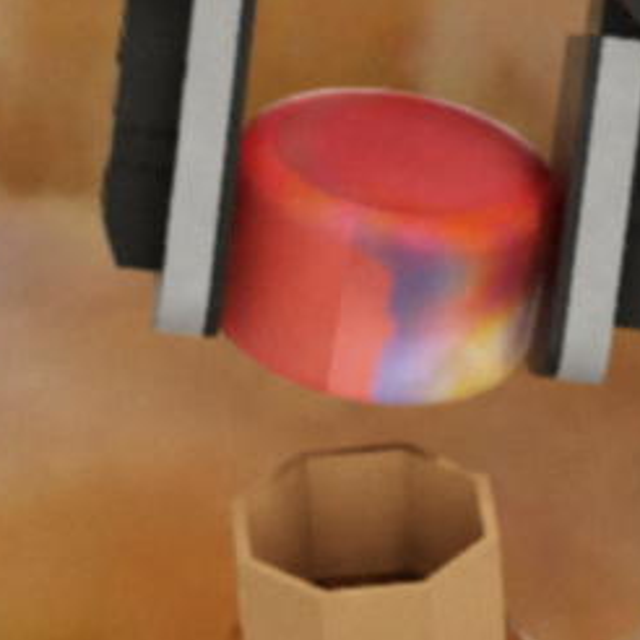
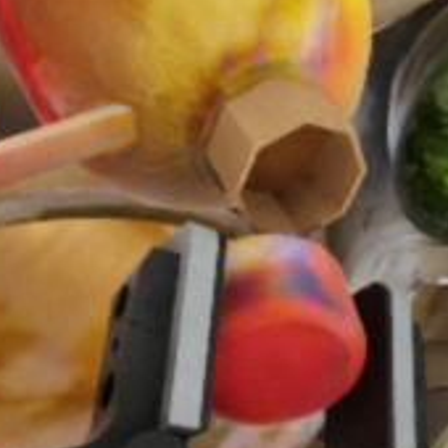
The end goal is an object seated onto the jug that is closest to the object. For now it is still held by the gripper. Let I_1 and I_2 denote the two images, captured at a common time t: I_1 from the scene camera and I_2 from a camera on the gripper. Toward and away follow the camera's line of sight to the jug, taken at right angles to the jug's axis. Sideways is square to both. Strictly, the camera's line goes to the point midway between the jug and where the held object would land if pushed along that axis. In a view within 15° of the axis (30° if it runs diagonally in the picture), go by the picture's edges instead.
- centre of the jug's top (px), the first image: (363, 518)
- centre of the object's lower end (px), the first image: (368, 328)
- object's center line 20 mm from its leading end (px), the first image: (394, 169)
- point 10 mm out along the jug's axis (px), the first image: (358, 441)
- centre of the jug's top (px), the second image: (302, 183)
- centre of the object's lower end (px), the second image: (262, 297)
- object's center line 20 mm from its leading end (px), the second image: (279, 366)
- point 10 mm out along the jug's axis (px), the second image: (322, 211)
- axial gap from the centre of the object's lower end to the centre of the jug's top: 9 mm
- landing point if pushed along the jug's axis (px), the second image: (248, 271)
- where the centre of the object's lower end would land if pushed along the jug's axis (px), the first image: (372, 394)
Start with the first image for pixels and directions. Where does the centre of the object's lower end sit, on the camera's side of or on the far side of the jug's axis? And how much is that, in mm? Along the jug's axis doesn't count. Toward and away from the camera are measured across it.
far side, 24 mm
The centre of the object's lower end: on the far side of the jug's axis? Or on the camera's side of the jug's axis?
far side
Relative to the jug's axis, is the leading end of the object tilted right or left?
left
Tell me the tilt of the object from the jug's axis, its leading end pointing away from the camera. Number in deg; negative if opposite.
-4.2
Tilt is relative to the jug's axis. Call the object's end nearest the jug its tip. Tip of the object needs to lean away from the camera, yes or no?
Yes
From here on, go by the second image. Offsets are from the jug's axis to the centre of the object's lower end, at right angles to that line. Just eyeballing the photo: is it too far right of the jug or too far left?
It's too far left.
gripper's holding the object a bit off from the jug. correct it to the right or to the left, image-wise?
to the right
